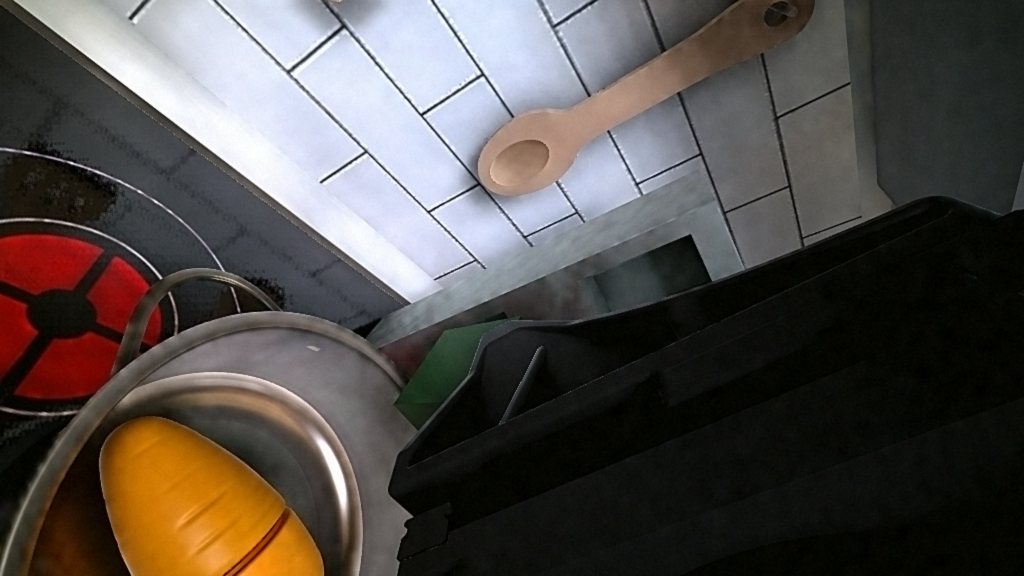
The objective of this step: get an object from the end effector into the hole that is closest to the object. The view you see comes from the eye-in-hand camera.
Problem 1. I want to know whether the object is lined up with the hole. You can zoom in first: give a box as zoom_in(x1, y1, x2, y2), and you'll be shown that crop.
zoom_in(380, 170, 680, 470)
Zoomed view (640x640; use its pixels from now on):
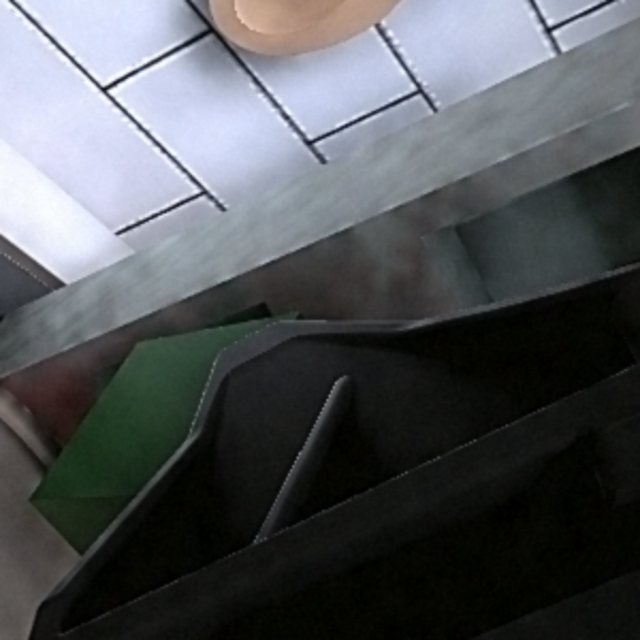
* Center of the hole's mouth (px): [215, 398]
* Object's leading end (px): [253, 381]
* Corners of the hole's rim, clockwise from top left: [91, 373], [264, 301], [342, 424], [172, 482]
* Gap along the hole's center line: 17.4 mm
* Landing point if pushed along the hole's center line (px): [274, 329]

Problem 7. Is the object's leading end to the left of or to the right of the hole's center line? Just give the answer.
Right

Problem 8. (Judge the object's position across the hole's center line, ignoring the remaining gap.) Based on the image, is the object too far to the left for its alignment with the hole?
No

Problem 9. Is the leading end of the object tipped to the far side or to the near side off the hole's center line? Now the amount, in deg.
17° to the near side

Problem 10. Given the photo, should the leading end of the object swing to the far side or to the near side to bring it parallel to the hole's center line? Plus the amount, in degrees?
17° to the far side

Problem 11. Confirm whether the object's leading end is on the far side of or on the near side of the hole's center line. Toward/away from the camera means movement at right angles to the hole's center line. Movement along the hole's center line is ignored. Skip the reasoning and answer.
Near side

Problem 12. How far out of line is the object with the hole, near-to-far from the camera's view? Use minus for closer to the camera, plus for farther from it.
-21.7 mm

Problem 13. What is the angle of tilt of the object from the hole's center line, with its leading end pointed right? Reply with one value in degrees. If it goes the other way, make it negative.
6
